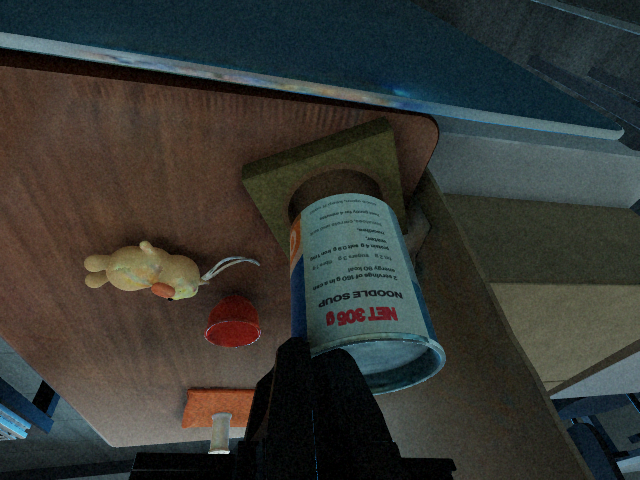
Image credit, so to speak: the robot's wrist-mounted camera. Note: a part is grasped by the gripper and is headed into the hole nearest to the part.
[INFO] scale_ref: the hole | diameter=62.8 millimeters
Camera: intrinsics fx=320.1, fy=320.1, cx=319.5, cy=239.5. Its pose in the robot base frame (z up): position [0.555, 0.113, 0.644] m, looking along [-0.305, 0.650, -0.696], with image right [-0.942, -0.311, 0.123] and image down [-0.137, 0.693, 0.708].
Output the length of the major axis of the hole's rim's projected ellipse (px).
97 px

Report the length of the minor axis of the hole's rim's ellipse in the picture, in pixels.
73 px

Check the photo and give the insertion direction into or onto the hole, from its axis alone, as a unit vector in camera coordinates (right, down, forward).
[-0.12, -0.71, 0.70]

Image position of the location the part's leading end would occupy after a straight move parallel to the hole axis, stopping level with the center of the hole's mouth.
x=336, y=203

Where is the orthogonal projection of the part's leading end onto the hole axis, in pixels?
x=343, y=241

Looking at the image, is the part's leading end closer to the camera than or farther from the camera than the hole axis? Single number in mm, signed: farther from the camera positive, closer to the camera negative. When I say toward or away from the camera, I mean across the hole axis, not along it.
-5.7

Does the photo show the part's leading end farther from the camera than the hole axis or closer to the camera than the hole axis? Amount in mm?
Closer, 5.7 mm

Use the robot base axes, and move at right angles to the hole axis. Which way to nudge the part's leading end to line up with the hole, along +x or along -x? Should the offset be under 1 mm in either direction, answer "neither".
-x

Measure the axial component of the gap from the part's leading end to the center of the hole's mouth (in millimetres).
28.6 mm

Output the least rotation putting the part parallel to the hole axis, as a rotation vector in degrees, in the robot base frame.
[3, -2, 0]

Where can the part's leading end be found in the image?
x=343, y=234

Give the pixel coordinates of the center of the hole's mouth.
x=336, y=210

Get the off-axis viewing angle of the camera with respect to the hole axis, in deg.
41.3°

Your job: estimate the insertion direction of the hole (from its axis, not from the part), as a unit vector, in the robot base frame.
[0.00, 0.00, -1.00]

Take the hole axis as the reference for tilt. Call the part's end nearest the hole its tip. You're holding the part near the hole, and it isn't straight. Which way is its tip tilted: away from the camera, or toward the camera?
toward

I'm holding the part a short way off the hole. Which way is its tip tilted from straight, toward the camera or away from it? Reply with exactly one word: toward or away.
toward

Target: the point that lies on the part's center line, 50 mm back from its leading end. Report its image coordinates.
x=356, y=311

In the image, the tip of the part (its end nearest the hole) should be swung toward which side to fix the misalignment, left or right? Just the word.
left
